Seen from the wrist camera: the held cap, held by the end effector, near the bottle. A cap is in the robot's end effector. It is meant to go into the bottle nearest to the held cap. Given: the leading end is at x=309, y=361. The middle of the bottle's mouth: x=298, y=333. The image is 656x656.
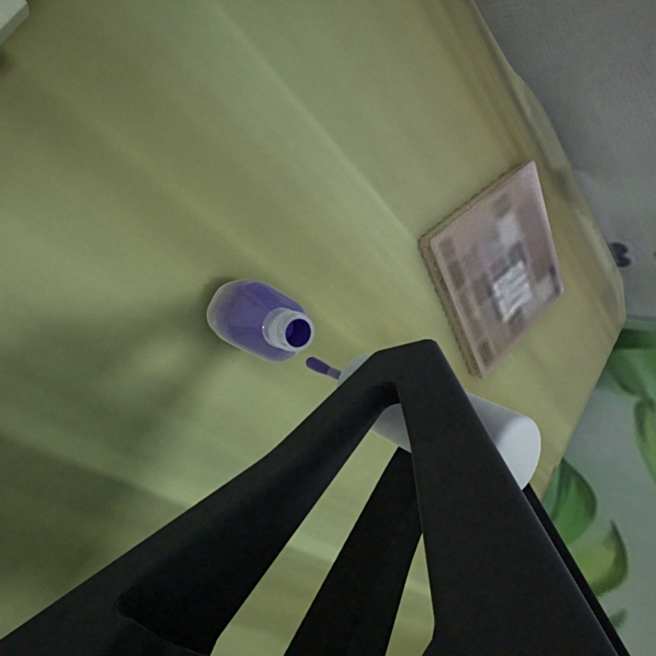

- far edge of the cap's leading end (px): x=314, y=363
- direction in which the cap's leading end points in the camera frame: [-0.53, -0.16, 0.83]
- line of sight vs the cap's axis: 33°
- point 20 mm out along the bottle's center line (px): x=333, y=344
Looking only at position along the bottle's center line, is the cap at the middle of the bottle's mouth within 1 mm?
no
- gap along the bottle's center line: 6 mm
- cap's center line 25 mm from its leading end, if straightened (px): x=358, y=382
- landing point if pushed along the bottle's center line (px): x=300, y=357
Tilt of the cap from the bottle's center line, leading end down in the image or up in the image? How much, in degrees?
1° up
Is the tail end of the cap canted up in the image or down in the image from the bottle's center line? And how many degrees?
1° down
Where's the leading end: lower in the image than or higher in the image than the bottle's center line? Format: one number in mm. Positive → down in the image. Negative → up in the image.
7
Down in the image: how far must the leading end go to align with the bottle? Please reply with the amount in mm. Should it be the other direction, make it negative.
-7
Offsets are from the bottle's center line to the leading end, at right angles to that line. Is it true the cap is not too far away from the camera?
No
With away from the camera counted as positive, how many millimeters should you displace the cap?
-4 mm
